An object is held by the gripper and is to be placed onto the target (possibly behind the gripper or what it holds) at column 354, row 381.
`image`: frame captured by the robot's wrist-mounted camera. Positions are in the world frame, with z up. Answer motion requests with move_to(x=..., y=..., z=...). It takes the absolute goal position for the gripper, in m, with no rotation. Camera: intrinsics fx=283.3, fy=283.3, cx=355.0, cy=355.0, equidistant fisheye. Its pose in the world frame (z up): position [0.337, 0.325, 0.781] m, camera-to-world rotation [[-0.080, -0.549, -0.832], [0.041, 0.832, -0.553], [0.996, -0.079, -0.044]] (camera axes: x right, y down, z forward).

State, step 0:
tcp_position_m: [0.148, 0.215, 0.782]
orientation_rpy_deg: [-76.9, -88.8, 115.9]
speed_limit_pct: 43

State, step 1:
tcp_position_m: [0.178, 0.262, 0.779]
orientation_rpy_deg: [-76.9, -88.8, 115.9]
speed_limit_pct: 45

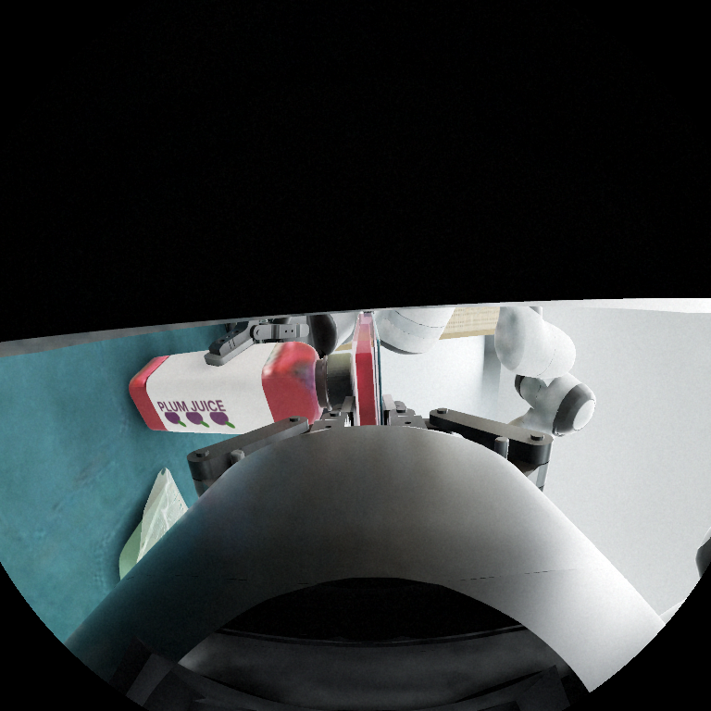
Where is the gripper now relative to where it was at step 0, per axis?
[0.030, 0.047, -0.003]
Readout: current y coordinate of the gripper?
0.262 m
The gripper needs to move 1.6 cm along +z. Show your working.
Now at [0.178, 0.262, 0.779]
Move by [0.000, 0.000, 0.016]
x: 0.178 + 0.000 = 0.178
y: 0.262 + 0.000 = 0.262
z: 0.779 + 0.016 = 0.795
Final answer: move_to(x=0.178, y=0.262, z=0.795)
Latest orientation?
[-76.9, -88.8, 115.9]
